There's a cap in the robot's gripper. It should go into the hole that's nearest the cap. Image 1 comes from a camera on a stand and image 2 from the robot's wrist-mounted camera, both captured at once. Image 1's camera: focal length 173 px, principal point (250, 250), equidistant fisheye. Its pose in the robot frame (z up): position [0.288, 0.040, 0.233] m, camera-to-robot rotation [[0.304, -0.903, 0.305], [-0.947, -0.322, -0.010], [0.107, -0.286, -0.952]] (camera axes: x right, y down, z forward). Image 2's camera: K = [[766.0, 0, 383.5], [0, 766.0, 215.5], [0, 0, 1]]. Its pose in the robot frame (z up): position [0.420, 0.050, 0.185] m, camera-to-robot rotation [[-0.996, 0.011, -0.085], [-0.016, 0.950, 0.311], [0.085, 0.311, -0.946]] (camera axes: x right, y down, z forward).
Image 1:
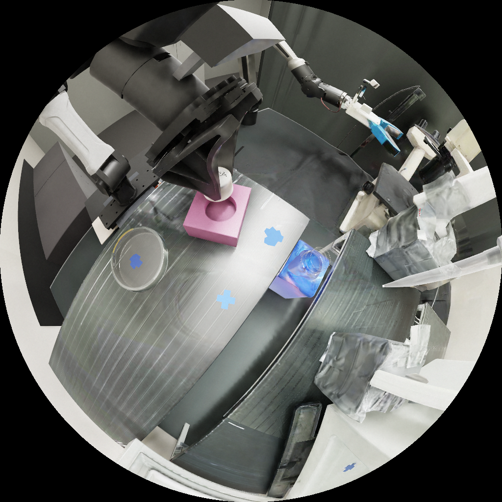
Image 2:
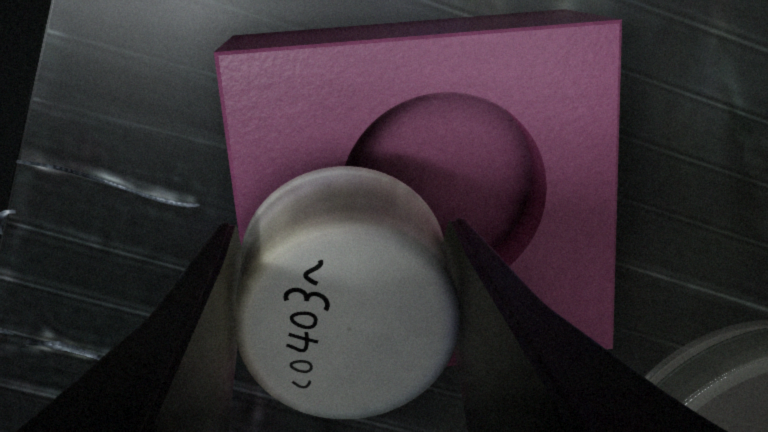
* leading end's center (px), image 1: (218, 189)
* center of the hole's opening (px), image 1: (220, 206)
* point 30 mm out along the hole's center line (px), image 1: (219, 193)
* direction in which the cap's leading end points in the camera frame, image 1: [-0.03, 0.31, 0.95]
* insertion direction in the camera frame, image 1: [-0.11, 0.29, 0.95]
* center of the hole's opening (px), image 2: (444, 196)
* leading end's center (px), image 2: (344, 262)
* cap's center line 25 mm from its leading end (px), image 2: (349, 327)
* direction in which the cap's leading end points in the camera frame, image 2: [-0.08, -0.39, 0.92]
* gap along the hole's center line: 6.8 mm
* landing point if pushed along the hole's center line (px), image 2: (342, 249)
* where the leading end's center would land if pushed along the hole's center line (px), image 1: (218, 192)
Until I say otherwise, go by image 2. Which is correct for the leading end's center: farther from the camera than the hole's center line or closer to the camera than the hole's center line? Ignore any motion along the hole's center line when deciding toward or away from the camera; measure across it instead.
farther
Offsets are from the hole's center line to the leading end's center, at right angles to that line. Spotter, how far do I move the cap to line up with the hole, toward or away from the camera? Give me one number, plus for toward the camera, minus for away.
+4.8 mm
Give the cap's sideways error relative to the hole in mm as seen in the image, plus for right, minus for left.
-23.1 mm
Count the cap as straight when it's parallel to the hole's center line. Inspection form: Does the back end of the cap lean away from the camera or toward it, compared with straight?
The back end leans 4° away from the camera.
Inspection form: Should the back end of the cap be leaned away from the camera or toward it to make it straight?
The back end should be leaned 4° toward the camera.
